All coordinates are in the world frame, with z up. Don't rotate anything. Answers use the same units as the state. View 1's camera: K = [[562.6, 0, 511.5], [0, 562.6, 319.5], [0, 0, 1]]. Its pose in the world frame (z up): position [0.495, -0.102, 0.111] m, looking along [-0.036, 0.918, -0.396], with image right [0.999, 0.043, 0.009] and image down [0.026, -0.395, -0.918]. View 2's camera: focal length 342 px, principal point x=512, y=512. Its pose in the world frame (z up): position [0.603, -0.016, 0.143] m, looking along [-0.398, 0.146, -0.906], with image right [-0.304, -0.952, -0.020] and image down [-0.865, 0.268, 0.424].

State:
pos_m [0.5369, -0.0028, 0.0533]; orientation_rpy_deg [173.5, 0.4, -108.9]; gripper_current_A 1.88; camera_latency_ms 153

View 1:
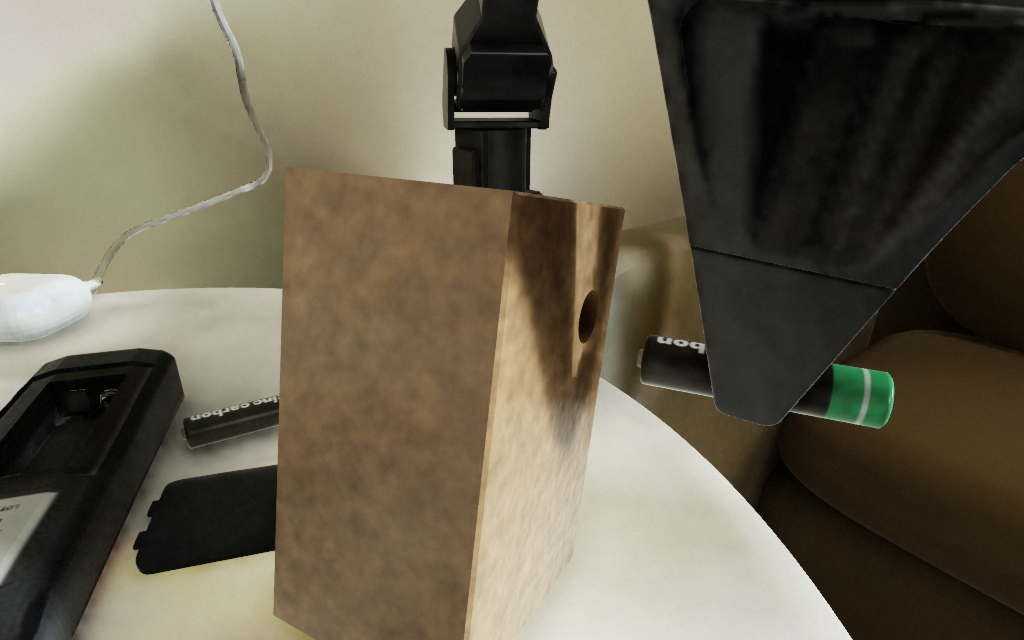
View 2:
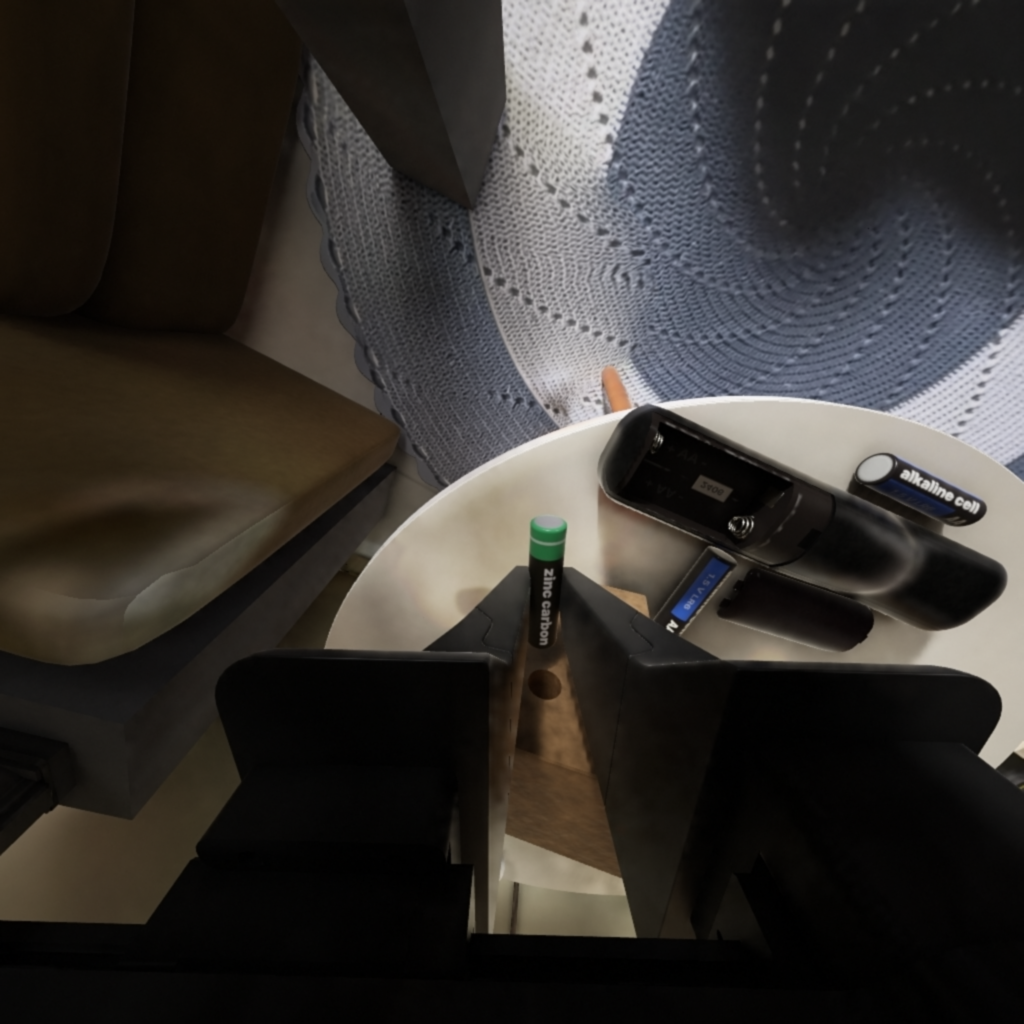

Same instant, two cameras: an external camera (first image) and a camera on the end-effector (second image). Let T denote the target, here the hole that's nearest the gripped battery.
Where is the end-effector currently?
[0.5369, -0.0028, 0.0533]
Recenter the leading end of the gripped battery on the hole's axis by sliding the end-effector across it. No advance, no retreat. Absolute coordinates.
[0.5358, -0.0052, 0.0613]
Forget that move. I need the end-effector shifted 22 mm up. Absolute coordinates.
[0.5369, -0.0028, 0.0753]
